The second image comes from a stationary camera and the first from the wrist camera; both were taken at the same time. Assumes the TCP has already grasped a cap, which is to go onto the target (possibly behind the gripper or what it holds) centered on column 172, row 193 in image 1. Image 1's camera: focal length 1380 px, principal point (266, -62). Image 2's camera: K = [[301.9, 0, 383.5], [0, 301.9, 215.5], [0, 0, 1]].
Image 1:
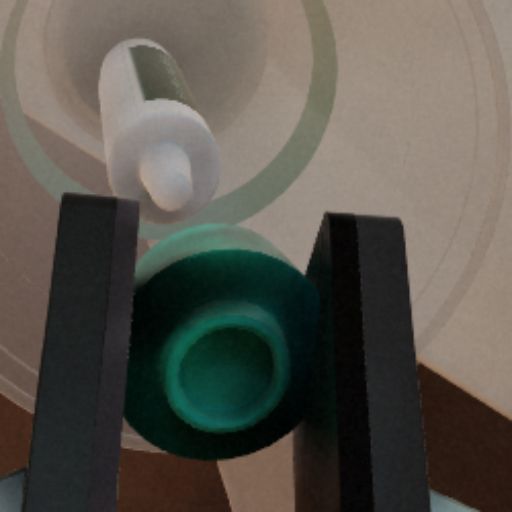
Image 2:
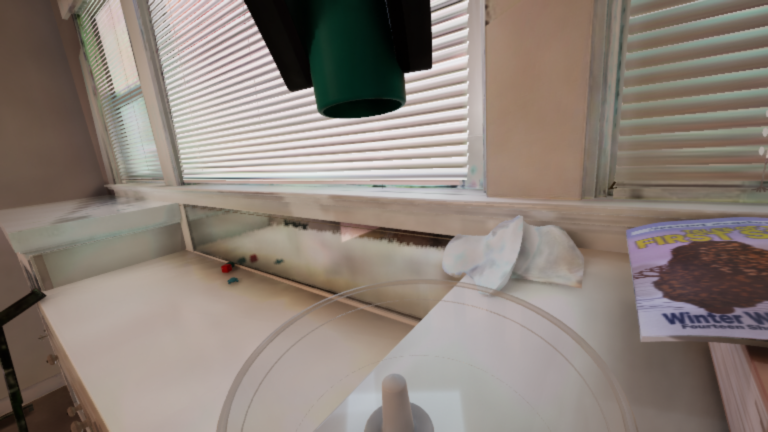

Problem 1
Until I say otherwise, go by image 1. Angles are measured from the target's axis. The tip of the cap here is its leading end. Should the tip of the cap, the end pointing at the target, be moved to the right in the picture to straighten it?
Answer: No

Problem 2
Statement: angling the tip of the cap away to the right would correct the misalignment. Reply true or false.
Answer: false

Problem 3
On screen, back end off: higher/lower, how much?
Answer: Higher, 7°

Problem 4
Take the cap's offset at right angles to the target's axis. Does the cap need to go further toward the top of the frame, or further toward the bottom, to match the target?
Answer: Further toward the bottom

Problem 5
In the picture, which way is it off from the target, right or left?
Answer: left

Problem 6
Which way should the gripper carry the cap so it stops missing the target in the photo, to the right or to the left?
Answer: It should carry it to the right.
